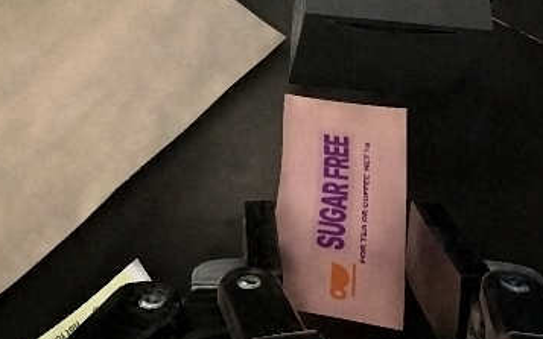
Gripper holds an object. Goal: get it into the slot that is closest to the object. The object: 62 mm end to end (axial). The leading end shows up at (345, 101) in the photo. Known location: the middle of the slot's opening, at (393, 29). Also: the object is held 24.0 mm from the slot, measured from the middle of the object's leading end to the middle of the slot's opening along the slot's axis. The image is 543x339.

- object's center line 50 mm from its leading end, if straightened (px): (342, 273)
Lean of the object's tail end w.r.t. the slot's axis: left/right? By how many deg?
left, 2°
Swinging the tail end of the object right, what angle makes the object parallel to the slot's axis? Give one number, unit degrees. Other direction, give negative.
2
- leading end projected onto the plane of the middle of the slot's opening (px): (345, 33)
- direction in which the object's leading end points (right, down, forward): [0.13, -0.88, 0.45]
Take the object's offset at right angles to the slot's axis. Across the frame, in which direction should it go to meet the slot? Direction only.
right
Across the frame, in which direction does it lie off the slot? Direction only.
left
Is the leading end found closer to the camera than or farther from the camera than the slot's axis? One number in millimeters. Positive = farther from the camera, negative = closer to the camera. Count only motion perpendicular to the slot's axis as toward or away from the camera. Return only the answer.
1
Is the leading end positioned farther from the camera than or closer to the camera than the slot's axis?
farther
